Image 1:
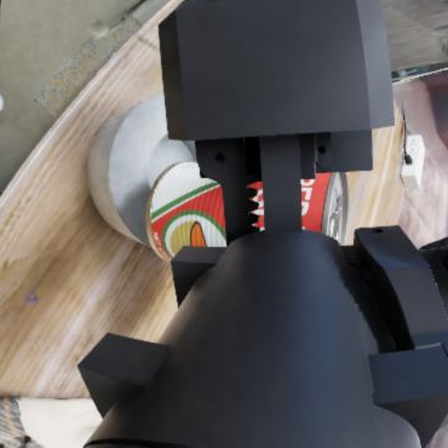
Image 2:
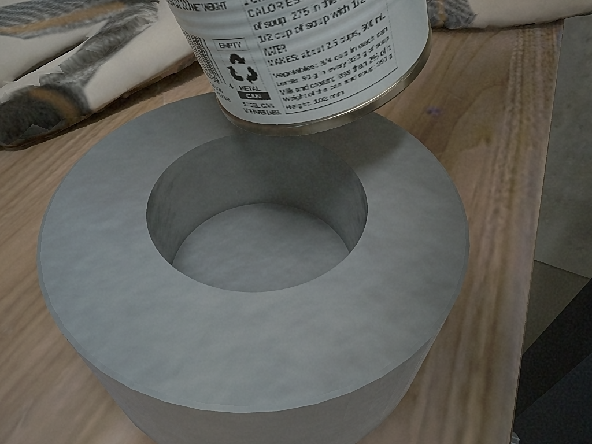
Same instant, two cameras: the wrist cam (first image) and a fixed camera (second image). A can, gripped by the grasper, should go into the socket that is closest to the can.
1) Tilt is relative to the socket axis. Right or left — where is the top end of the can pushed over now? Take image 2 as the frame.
It is pushed over to the left.
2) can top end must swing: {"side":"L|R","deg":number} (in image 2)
{"side":"R","deg":19}
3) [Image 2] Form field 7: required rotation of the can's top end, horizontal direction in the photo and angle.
Right, 19°
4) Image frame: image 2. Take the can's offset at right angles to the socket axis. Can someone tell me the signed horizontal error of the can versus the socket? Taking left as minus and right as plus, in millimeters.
+19 mm
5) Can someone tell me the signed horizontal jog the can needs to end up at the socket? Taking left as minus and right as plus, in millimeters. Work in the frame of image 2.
-19 mm
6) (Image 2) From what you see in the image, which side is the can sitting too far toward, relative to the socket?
The right
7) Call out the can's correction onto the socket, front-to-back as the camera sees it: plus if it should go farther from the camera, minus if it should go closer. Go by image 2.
-31 mm
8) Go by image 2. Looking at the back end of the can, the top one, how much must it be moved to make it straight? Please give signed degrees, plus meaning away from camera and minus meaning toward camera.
+2°
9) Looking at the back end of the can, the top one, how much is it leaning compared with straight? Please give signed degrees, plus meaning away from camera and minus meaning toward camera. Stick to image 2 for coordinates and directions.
-2°
